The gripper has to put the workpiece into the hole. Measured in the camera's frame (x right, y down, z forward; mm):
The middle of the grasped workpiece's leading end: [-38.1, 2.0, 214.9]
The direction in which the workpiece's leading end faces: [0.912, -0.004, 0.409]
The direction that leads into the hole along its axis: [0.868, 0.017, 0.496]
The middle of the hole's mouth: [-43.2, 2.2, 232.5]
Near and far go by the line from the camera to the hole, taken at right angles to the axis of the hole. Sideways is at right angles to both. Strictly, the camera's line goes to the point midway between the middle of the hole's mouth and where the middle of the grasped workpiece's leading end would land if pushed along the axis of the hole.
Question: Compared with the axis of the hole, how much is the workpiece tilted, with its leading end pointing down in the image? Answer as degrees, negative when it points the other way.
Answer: -1.2
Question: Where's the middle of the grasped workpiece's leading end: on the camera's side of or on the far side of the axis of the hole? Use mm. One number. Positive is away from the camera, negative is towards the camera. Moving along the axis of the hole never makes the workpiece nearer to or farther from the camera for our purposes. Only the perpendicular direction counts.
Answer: -17.8
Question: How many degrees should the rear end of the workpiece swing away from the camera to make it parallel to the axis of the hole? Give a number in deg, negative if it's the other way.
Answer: -5.6
